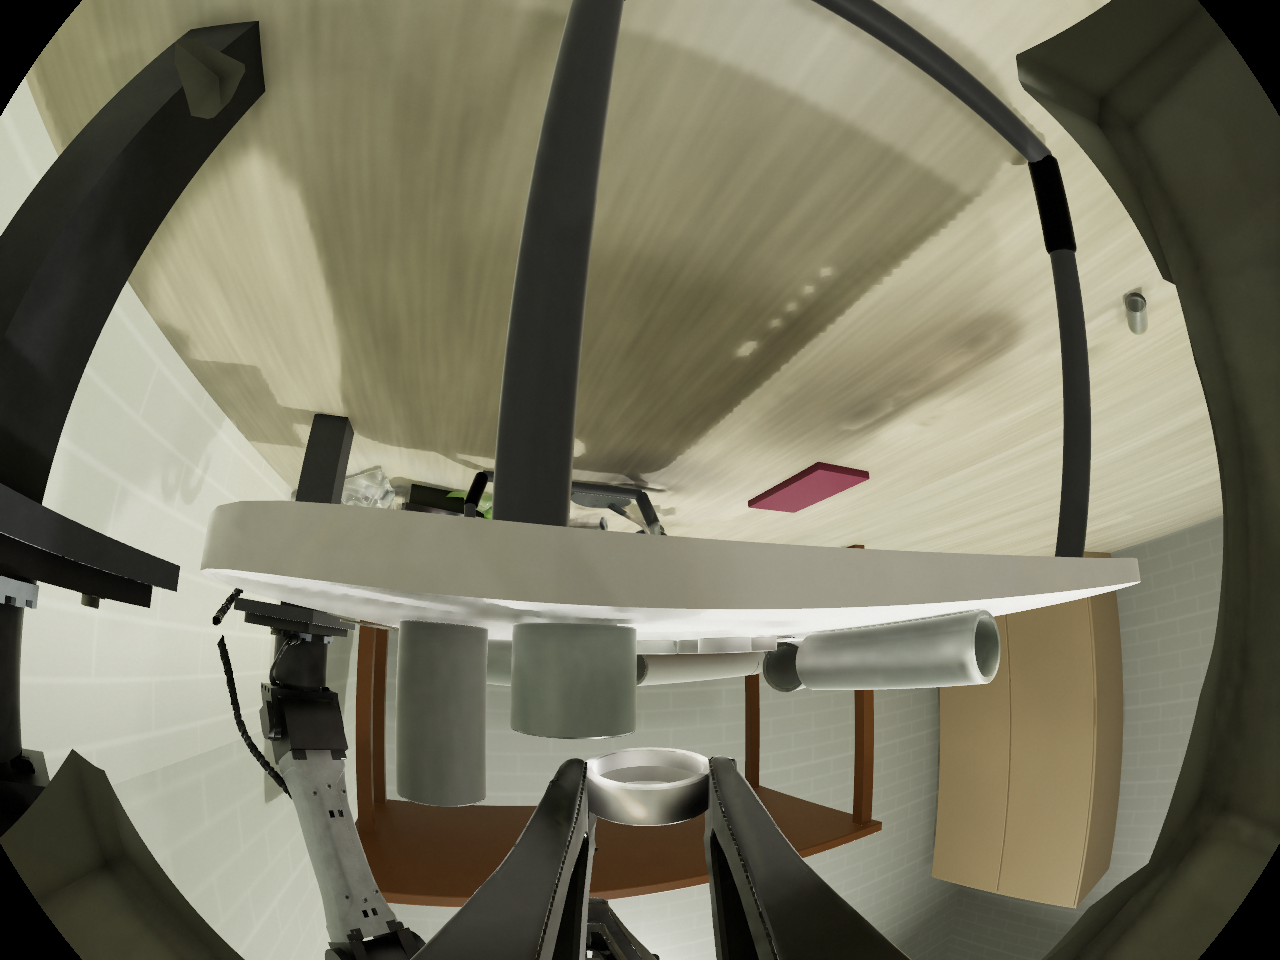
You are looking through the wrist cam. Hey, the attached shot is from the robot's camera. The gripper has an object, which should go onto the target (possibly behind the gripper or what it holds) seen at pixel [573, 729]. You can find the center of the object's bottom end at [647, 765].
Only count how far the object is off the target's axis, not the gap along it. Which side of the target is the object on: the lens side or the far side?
the lens side
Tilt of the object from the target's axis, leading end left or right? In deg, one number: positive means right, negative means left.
-1.0
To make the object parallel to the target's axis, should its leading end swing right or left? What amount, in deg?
right, 1.0°
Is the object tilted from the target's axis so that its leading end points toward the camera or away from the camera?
toward
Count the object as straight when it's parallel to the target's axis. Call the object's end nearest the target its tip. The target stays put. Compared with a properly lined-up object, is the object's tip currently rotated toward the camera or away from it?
The tip is rotated 6.3° toward the camera.
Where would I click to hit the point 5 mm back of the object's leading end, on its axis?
[648, 787]
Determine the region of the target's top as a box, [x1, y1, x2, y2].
[509, 720, 636, 739]
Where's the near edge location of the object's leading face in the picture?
[653, 788]
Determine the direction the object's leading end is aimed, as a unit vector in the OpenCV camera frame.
[-0.01, -0.97, 0.23]
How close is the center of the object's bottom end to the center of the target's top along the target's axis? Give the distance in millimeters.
6.8 mm
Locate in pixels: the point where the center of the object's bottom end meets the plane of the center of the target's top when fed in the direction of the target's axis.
[648, 733]
